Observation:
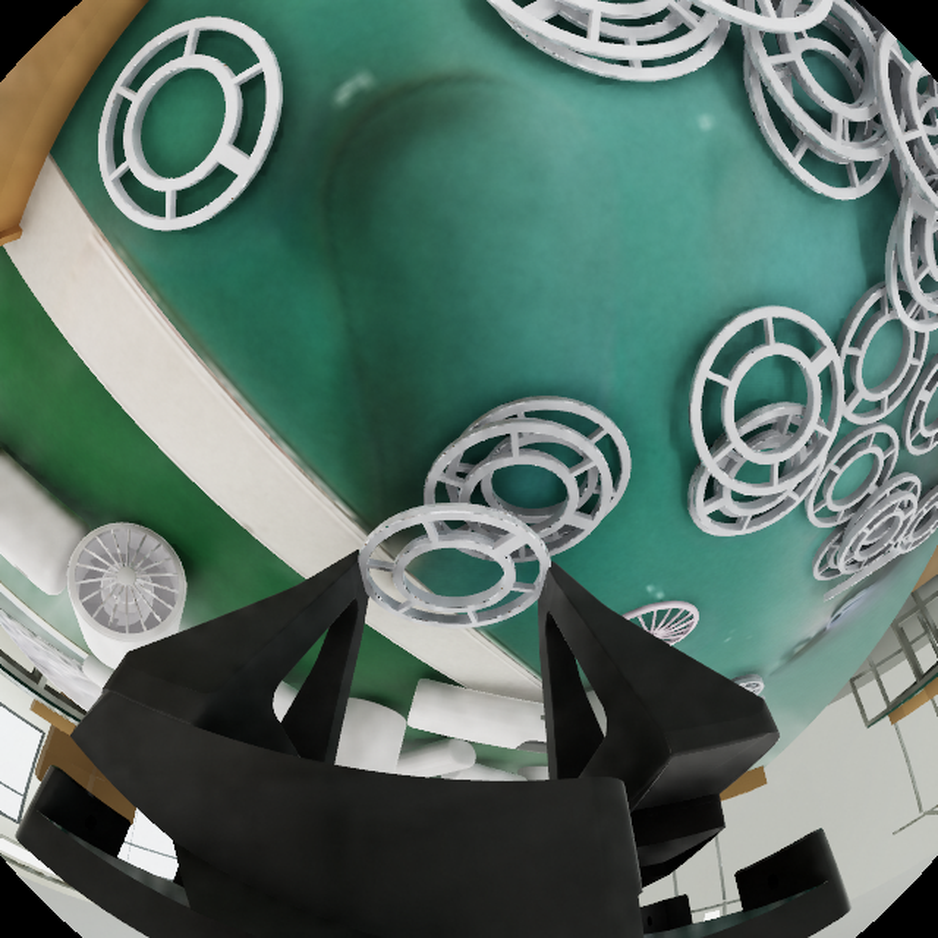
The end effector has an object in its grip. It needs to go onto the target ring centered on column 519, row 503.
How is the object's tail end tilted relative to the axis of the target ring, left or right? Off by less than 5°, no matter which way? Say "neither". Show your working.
Leading end at [454, 568]
10 mm back along its center line: [453, 598]
If it were straight, that would be at [452, 598]
The difference has a component of 0.9 px right
At about 3.83 px/mm, that's 0.9 / 3.83 = 0.2 mm
Its tail end leans asin(0.2 / 10) = 1° that way, so its leading end points left
=> neither
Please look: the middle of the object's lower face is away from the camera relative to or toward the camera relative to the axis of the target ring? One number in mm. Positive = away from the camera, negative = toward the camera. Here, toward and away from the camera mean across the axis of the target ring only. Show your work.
Leading end at [454, 568], target ring at [519, 503]
Gap along the axis ≈ 12.1 mm
Pushed straight on, it lands at [455, 535]
Its miss has a component of 29.6 px away from the camera
Scale that way ≈ 2.43 px/mm
Offset = 29.6 / 2.43 = 12.2 mm
=> 12.2
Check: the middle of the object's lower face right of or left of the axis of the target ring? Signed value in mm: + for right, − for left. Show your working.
Leading end at [454, 568], target ring at [519, 503]
Gap along the axis ≈ 12.1 mm
Pushed straight on, it lands at [455, 535]
Its miss has a component of 65.2 px left
Scale that way ≈ 3.52 px/mm
Offset = 65.2 / 3.52 = 18.5 mm
=> -18.5
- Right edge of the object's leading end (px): [545, 562]
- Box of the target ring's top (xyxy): [423, 423, 613, 563]
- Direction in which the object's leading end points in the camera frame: [-0.02, -0.63, 0.78]
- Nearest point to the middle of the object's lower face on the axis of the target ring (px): [523, 536]
